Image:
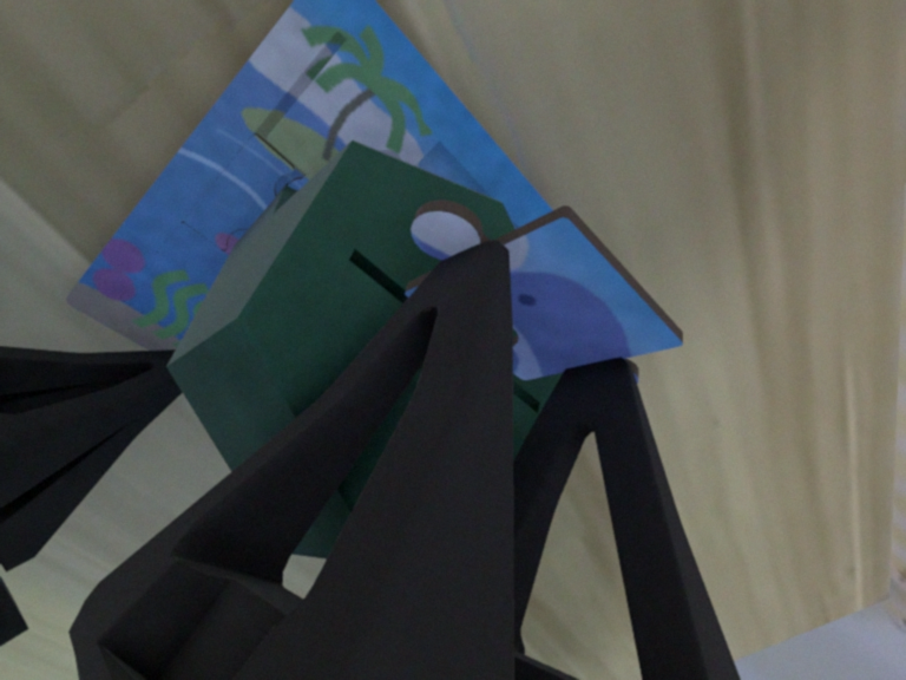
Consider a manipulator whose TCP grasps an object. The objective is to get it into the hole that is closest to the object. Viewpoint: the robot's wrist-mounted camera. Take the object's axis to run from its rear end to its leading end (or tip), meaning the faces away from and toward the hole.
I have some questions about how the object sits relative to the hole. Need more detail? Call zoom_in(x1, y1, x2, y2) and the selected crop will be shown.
zoom_in(190, 140, 710, 660)
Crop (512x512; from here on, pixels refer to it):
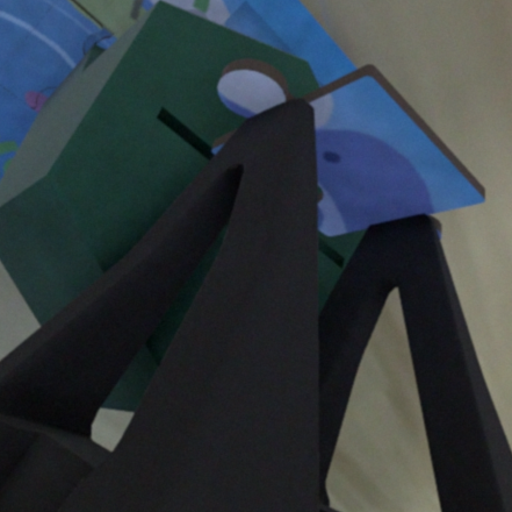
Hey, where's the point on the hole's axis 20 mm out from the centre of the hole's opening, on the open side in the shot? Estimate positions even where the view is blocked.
(327, 176)
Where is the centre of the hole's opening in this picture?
(263, 198)
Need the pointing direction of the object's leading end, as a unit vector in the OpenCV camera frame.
[-0.69, 0.23, 0.69]
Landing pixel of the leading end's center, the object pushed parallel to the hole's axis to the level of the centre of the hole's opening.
(254, 200)
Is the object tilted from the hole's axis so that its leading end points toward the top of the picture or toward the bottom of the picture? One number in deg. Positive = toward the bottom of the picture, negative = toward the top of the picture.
0
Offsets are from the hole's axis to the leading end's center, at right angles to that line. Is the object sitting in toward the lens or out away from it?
in
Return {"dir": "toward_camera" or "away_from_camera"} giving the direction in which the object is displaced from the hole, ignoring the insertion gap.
{"dir": "toward_camera"}
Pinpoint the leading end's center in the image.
(275, 193)
